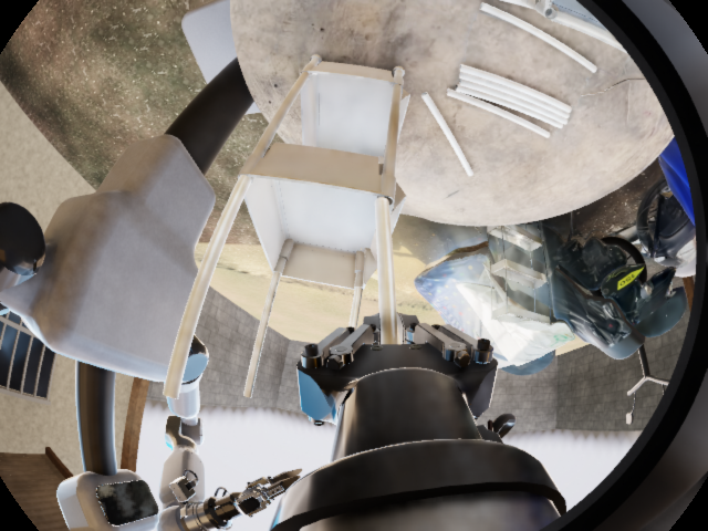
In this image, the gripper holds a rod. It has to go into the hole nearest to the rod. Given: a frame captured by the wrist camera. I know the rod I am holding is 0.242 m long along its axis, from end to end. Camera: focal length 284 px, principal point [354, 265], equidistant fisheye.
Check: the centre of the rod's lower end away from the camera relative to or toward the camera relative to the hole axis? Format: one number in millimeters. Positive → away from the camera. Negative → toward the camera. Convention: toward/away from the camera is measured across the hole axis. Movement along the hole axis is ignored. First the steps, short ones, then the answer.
Leading end at [381, 201], hole at [385, 201]
Gap along the axis ≈ 3.6 mm
Pushed straight in, it lands at [382, 199]
Its miss has a component of 1.6 px toward the camera
Scale that way ≈ 0.62 px/mm
Offset = 1.6 / 0.62 = 2.6 mm
So: -2.6

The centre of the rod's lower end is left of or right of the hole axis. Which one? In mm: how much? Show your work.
Leading end at [381, 201], hole at [385, 201]
Gap along the axis ≈ 3.6 mm
Pushed straight in, it lands at [382, 199]
Its miss has a component of 3.7 px left
Scale that way ≈ 0.98 px/mm
Offset = 3.7 / 0.98 = 3.8 mm
So: left, 3.8 mm
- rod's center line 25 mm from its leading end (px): [383, 221]
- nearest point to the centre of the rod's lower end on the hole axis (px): [385, 203]
